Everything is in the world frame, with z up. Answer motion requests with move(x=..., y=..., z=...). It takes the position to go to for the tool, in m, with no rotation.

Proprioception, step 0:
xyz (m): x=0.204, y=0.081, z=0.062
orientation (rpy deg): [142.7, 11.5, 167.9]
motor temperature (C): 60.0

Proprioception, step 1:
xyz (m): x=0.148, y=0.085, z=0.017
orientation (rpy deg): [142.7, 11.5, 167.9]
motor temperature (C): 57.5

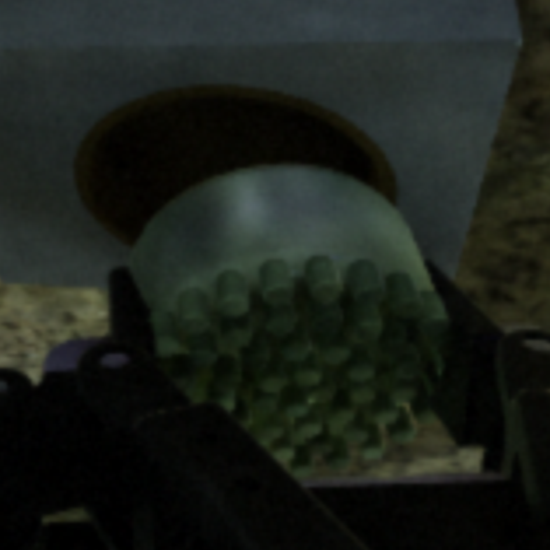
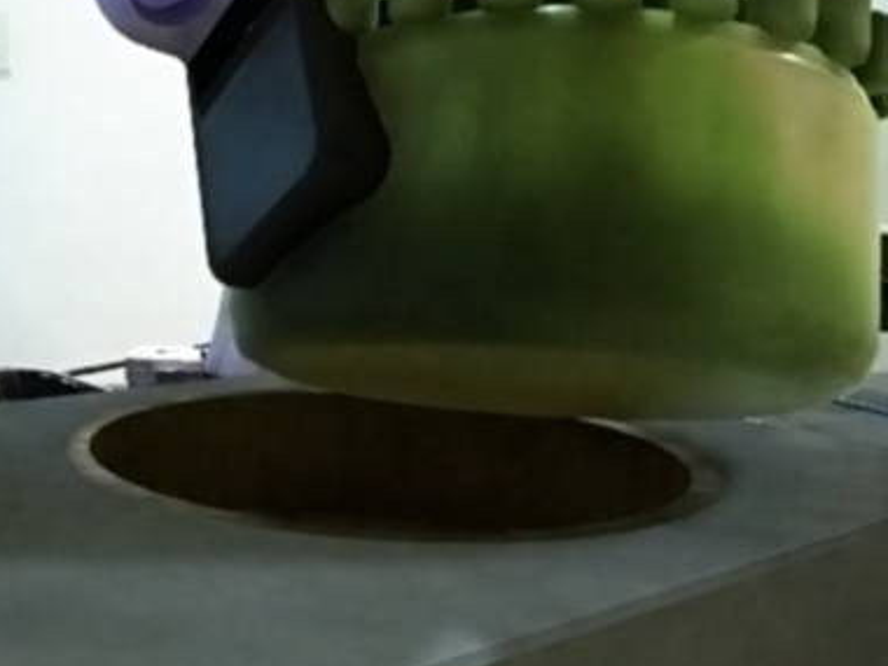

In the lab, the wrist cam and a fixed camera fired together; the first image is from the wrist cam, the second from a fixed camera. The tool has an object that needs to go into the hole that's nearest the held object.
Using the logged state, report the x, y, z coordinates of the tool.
x=0.148, y=0.085, z=0.017
